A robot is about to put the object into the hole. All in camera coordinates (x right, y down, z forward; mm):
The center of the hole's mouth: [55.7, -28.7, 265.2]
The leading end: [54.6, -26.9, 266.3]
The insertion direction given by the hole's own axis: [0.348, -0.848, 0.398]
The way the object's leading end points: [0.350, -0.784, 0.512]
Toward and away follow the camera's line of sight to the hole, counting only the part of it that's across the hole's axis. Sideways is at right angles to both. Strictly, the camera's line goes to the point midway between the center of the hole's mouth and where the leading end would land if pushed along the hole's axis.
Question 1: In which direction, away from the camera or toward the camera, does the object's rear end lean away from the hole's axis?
Toward
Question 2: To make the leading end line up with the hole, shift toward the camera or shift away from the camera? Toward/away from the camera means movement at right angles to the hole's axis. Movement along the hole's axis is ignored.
Toward
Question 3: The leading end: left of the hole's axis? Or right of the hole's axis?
Left
